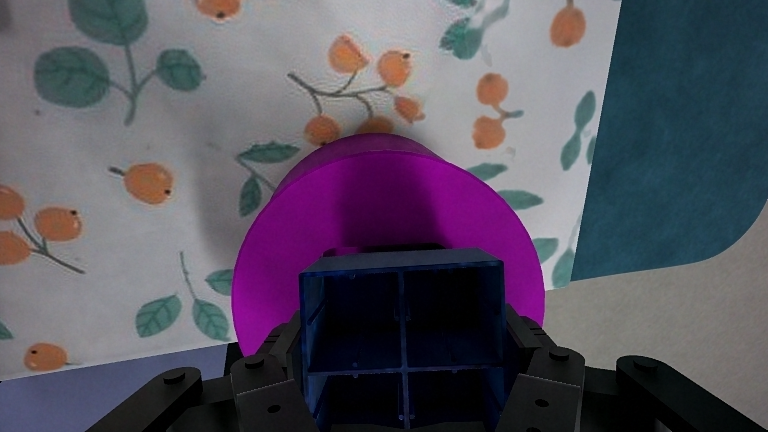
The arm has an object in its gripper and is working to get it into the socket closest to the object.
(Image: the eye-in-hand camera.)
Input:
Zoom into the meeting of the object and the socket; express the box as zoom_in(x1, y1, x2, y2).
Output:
zoom_in(250, 132, 550, 432)
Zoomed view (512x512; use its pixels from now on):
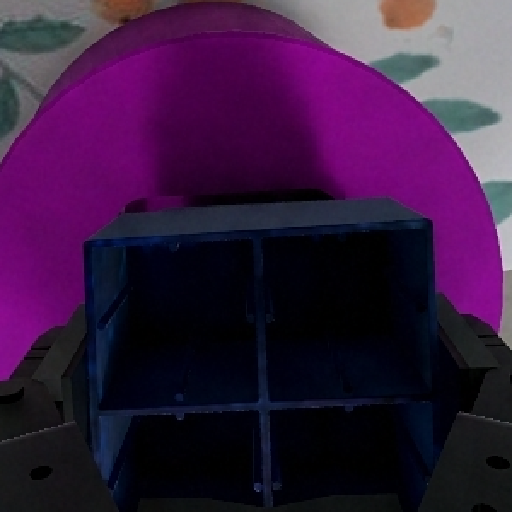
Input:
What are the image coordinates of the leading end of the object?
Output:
(258, 317)
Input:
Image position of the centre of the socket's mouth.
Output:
(233, 302)
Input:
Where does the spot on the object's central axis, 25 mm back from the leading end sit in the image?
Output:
(260, 349)
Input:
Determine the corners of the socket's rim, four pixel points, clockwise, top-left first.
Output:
(111, 199), (342, 186), (349, 401), (131, 411)
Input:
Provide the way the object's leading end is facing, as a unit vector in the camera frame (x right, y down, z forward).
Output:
[0.03, -0.03, 1.00]
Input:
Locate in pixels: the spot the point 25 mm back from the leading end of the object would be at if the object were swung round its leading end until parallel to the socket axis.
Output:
(261, 364)
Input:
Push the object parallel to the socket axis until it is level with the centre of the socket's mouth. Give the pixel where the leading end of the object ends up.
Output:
(258, 304)
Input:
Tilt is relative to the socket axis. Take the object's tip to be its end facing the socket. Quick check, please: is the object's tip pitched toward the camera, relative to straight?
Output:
No
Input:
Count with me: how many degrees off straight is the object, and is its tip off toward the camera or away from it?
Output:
8.0 degrees, away from the camera.
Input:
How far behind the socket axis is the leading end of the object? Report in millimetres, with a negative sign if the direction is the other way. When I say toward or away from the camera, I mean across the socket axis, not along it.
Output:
+0.4
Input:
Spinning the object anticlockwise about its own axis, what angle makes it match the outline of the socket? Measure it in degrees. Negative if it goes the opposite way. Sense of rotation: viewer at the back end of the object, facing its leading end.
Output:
+0.6
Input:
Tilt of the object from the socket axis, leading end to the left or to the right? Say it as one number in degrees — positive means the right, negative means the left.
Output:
+0.3
